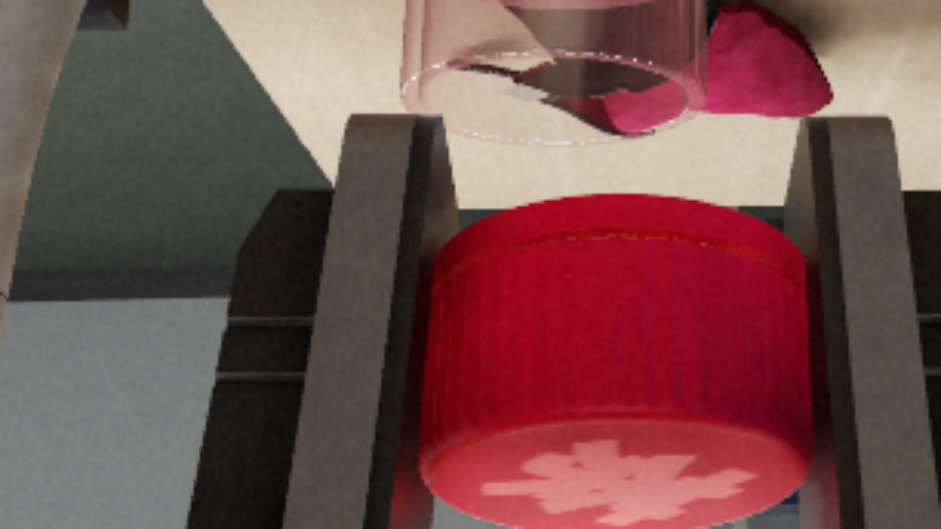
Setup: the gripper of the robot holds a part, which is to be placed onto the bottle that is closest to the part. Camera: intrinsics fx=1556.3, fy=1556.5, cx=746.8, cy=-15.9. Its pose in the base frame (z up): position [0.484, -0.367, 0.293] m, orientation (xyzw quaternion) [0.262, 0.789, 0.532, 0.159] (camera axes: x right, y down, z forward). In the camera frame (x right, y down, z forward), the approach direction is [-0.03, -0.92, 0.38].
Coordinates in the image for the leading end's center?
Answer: (621, 278)

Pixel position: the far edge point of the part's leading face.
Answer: (616, 349)

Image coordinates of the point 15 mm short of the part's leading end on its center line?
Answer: (618, 468)

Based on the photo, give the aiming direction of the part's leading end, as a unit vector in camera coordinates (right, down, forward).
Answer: [-0.03, -0.82, 0.57]

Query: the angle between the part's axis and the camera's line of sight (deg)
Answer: 66°

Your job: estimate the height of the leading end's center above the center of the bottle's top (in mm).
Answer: 14.3 mm

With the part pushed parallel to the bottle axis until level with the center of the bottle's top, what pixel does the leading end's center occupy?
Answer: (621, 105)

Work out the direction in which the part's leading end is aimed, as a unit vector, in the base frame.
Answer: [0.13, 0.17, -0.98]

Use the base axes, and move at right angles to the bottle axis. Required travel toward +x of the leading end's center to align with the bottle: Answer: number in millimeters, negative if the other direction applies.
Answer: 3.9

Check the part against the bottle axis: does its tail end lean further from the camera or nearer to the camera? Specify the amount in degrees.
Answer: Nearer, 13°

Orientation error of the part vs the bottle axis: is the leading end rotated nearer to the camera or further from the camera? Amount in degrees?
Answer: Further, 13°

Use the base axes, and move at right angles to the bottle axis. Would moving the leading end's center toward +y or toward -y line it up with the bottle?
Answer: -y

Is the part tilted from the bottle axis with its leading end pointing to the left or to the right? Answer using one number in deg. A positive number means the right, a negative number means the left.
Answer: 1
